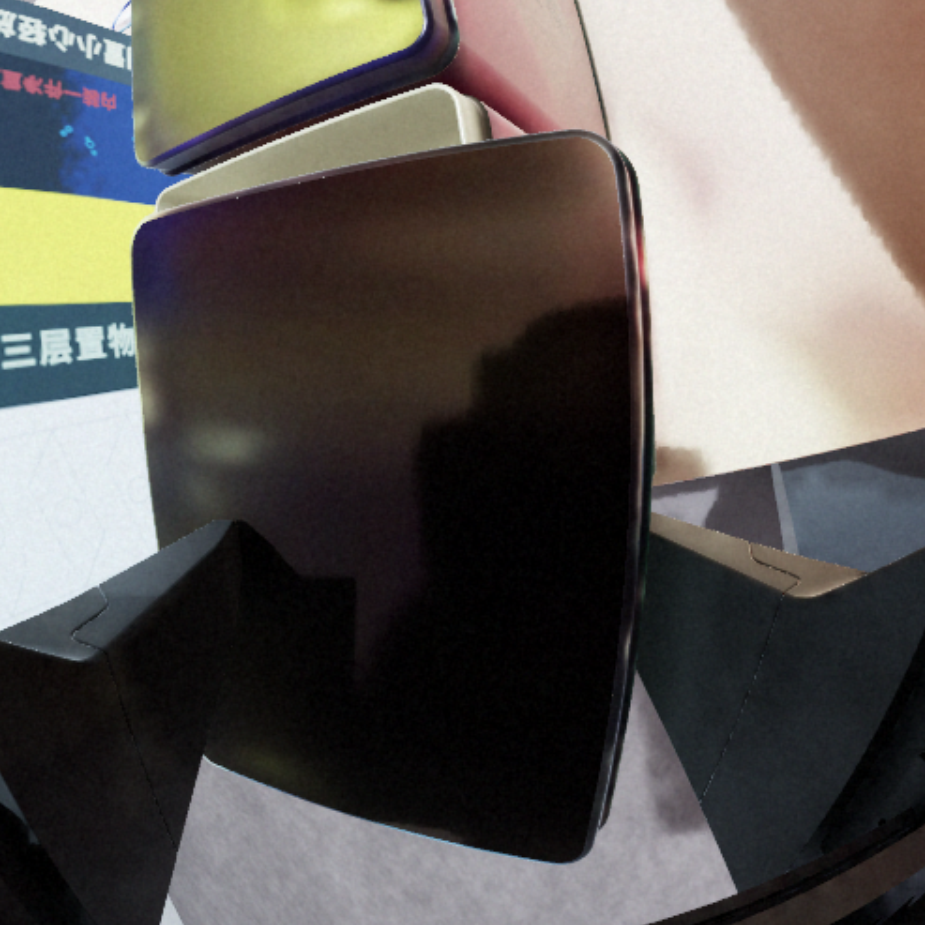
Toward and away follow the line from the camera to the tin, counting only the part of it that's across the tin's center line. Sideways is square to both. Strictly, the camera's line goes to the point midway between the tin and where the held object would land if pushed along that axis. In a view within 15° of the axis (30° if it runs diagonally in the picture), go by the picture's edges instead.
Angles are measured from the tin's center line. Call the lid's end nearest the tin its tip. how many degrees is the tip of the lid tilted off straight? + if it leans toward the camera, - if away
-6.8°

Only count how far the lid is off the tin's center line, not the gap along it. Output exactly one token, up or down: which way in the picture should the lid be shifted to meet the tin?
up

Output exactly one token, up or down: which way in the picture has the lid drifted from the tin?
down

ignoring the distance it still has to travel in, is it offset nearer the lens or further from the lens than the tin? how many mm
nearer the lens, 17 mm

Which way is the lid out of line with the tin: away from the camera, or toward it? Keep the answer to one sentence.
It is out of line toward the camera.

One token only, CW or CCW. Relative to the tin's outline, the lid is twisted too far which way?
CW

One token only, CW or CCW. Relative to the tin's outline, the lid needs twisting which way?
CCW
